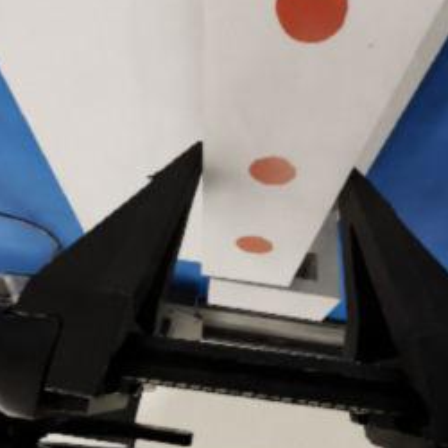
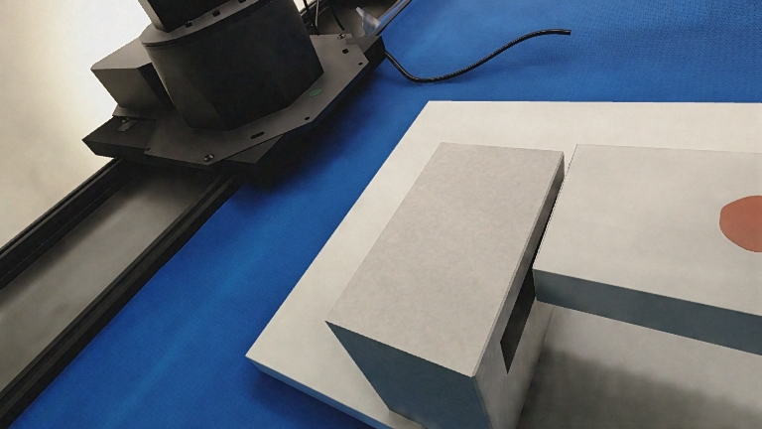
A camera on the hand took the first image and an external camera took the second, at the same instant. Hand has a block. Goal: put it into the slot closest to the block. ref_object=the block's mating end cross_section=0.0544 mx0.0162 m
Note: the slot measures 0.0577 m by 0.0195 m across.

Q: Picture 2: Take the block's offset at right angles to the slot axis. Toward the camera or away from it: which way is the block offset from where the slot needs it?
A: Away
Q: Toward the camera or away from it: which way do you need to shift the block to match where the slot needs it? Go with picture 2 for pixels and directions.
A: Toward
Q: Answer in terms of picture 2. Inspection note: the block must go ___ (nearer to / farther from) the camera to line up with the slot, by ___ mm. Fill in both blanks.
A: Nearer to, 3 mm
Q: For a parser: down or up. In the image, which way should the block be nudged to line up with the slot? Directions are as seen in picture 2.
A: down
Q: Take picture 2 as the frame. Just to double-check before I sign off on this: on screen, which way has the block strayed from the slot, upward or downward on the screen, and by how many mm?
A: Upward, 21 mm
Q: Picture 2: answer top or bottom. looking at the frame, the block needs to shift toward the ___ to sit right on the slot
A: bottom
